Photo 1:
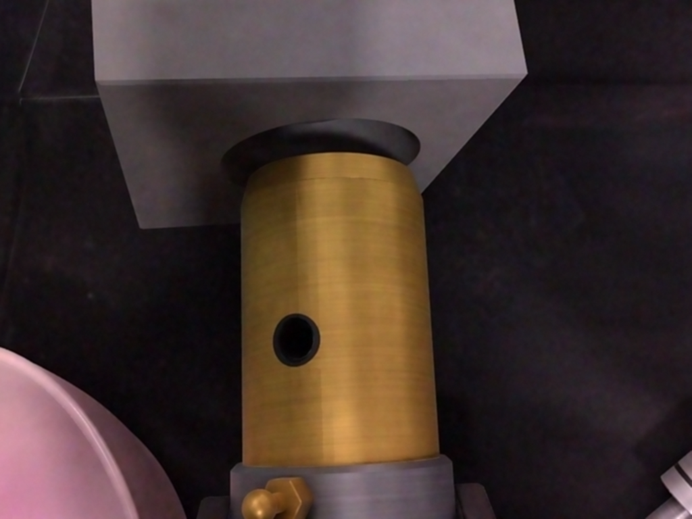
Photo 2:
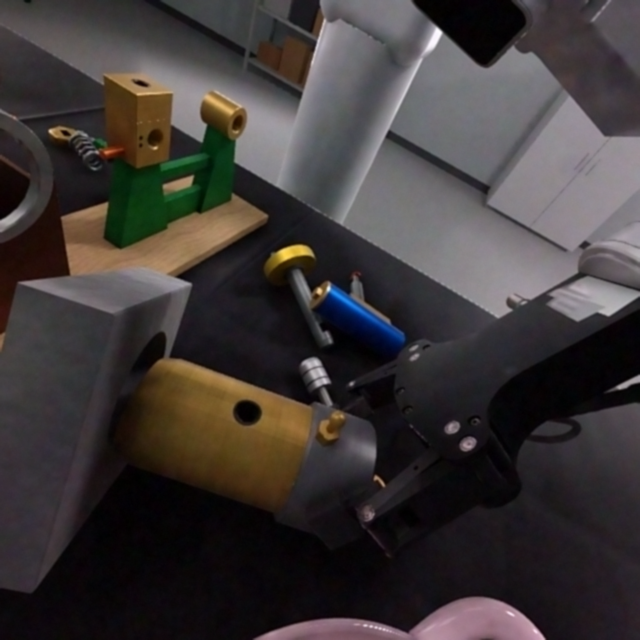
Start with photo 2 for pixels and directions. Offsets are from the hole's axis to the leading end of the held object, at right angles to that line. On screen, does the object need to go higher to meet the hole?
Yes
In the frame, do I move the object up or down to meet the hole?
up
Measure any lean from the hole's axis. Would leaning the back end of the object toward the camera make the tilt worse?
Yes
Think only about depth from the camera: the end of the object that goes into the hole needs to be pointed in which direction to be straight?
Toward the camera
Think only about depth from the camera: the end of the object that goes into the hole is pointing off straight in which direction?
Away from the camera
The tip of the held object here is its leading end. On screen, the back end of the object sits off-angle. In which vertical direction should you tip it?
Up
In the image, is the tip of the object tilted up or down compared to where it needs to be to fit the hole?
up
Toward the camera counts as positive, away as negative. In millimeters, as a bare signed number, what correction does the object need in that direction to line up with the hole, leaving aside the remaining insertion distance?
8.4
